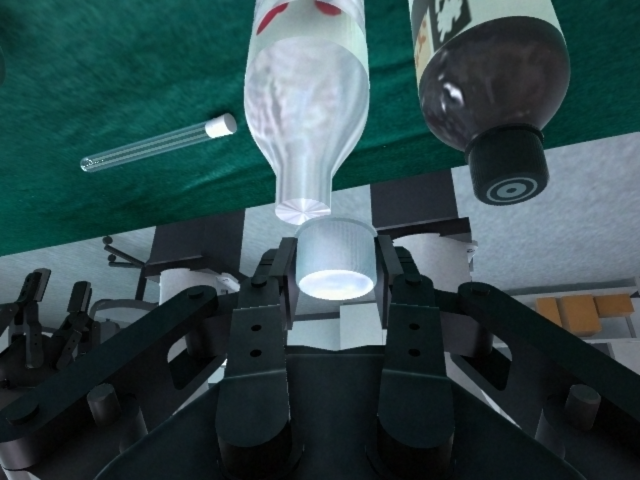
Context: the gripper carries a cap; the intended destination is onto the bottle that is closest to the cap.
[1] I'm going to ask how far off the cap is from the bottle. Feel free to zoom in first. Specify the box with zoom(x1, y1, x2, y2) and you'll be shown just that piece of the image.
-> zoom(240, 140, 430, 330)
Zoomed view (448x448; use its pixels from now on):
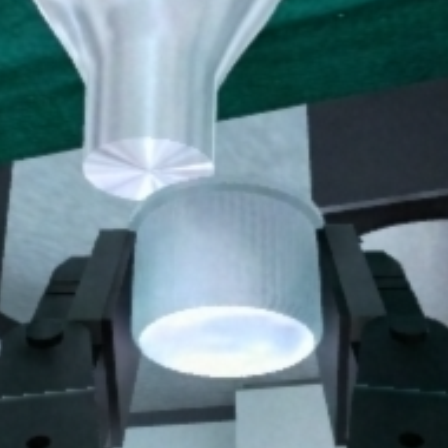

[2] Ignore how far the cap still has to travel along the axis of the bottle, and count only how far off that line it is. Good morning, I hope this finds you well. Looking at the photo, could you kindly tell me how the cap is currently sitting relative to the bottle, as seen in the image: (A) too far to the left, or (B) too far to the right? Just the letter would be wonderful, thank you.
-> B

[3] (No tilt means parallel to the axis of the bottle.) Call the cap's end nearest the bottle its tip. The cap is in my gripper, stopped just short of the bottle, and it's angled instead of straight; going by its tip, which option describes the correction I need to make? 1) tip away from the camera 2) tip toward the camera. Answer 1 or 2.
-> 2

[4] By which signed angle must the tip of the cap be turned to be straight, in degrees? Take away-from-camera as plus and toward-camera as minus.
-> -6.9°

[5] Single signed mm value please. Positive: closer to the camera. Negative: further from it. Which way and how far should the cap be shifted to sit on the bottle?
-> -11.7

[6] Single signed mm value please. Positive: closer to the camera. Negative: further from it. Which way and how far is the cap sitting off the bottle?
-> 11.7
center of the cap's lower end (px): (225, 230)
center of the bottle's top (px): (148, 172)
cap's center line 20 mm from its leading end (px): (226, 333)
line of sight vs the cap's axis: 59.0°
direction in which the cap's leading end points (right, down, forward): [0.02, -0.86, 0.51]
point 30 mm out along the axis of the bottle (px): (144, 316)
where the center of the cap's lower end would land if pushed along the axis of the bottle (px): (225, 144)
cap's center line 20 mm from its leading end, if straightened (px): (226, 338)
